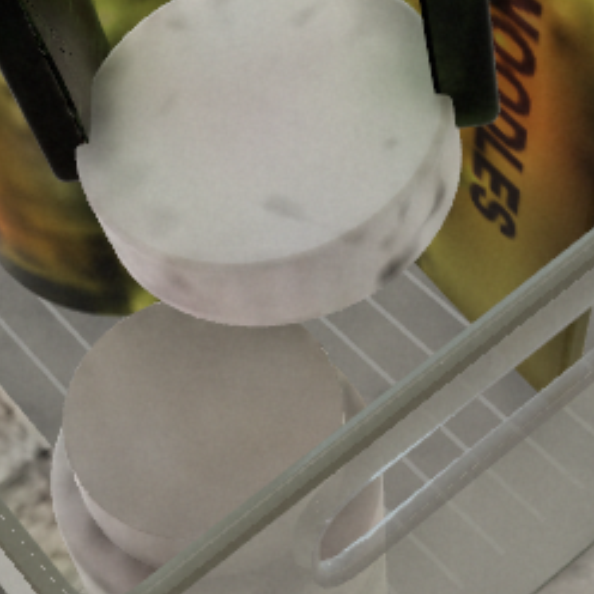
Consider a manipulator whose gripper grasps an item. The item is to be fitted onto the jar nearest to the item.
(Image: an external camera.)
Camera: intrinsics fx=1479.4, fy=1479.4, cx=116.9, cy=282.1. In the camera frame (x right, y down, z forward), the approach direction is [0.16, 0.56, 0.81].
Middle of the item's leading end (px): (276, 170)
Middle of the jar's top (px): (200, 410)
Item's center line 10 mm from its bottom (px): (261, 125)
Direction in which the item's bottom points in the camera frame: [0.28, 0.50, 0.82]
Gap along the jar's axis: 34.5 mm
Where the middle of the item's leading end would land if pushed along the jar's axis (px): (293, 314)
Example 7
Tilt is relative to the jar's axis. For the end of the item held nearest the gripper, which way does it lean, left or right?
left
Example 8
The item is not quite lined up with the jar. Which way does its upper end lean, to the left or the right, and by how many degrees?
To the left, 7°
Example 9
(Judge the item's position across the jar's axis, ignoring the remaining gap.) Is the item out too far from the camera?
Yes
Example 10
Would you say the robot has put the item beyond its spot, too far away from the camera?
Yes
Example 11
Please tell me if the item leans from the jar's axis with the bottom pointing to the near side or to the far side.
Far side
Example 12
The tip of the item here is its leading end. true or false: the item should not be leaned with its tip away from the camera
true
